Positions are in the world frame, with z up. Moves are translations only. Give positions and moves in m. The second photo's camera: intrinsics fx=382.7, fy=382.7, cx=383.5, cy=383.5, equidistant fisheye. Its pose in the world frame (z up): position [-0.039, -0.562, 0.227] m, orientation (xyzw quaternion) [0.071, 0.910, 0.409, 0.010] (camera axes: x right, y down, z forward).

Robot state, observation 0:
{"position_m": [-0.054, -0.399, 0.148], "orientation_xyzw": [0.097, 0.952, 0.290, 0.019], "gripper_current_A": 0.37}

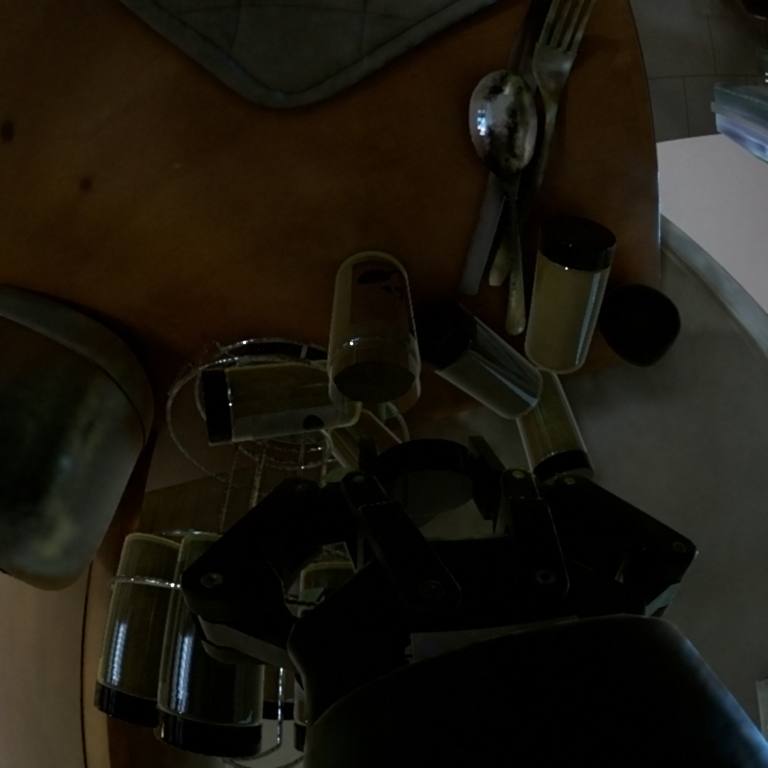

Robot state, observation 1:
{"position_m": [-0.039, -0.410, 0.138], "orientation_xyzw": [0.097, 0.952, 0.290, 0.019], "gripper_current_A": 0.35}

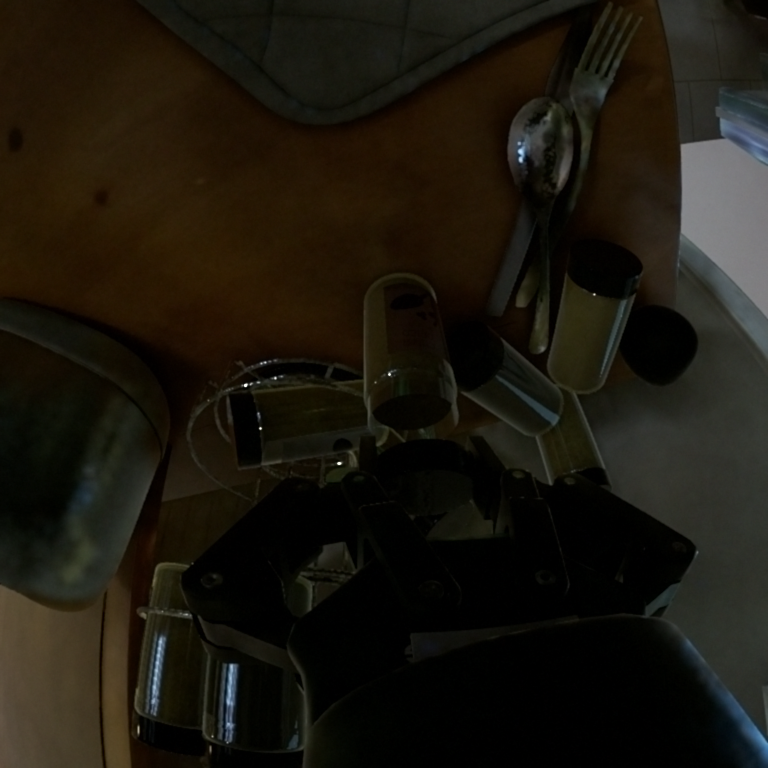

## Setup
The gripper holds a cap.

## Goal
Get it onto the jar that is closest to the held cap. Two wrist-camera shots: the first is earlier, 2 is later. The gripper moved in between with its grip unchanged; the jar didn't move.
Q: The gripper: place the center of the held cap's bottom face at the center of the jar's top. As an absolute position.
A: [-0.037, -0.419, 0.111]
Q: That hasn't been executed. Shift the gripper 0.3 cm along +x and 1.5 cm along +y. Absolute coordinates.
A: [-0.036, -0.395, 0.138]
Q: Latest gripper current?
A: 0.35 A
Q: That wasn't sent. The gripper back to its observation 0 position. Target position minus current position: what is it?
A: [-0.015, 0.011, 0.010]
